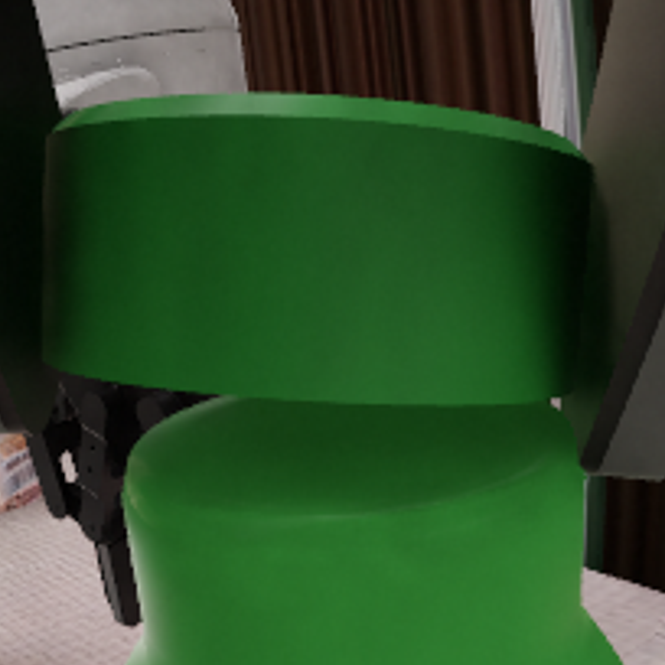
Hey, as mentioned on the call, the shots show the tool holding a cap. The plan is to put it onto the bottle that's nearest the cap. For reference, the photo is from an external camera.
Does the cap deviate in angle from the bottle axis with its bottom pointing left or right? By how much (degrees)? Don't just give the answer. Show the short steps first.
Bottom at [308, 360]
10 mm back along its center line: [315, 228]
If it were straight, that would be at [296, 229]
The difference has a component of 19.1 px right
At about 13.59 px/mm, that's 19.1 / 13.59 = 1.4 mm
Its rear end leans asin(1.4 / 10) = 8° that way, so its bottom points left
Answer: 8° left

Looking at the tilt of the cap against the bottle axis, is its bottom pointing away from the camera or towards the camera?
towards

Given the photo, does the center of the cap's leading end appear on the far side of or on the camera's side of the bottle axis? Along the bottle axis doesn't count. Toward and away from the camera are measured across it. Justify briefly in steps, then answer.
Bottom at [308, 360], bottle at [350, 433]
Gap along the axis ≈ 4.5 mm
Pushed straight on, it lands at [313, 415]
Its miss has a component of 19.9 px away from the camera
Scale that way ≈ 4.2 px/mm
Offset = 19.9 / 4.2 = 4.7 mm
Answer: far side

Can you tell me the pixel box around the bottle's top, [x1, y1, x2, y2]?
[124, 370, 579, 527]

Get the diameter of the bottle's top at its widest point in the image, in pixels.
455

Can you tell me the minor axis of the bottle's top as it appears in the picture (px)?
153

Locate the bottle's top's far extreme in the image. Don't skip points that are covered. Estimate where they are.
[341, 372]

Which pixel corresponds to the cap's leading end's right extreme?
[567, 379]

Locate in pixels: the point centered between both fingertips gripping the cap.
[308, 307]

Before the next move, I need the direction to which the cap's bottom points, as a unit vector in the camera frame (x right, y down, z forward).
[-0.04, 0.95, 0.31]

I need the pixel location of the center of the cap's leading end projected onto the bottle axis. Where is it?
[345, 374]

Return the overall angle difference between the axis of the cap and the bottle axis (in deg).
11
